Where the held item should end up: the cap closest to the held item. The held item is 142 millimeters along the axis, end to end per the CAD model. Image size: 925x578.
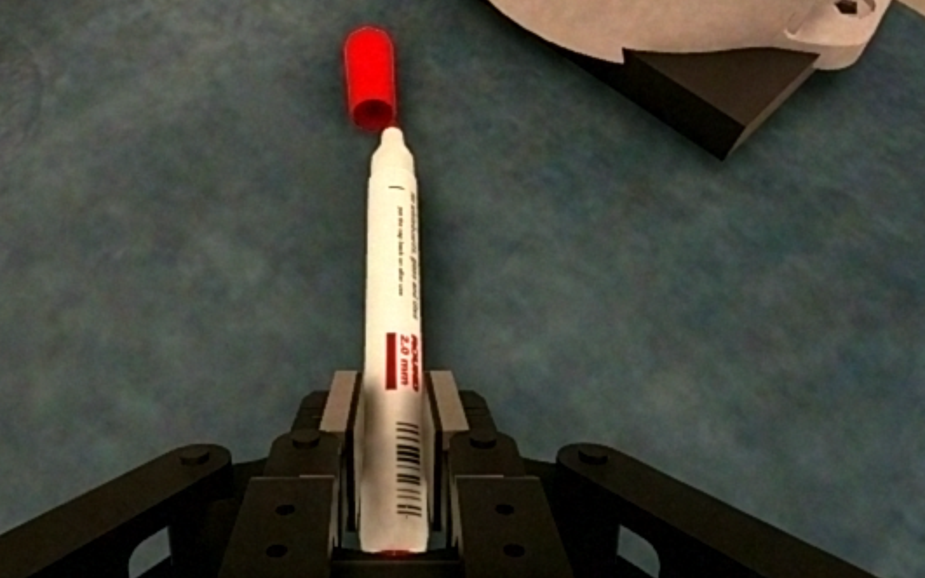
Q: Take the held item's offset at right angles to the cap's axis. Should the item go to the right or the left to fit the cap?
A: It should go to the left.
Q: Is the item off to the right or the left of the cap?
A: It's off to the right.
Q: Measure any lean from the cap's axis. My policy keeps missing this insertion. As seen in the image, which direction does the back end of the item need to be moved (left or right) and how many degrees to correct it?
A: Right, 3.5 degrees
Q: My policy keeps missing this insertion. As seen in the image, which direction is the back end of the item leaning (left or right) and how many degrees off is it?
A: Left, 3.5 degrees
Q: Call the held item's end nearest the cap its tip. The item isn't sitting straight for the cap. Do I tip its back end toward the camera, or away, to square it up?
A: Away
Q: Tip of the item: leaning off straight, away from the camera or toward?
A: Away
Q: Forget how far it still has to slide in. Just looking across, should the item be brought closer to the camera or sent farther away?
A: farther away
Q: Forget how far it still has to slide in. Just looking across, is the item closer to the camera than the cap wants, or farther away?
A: closer
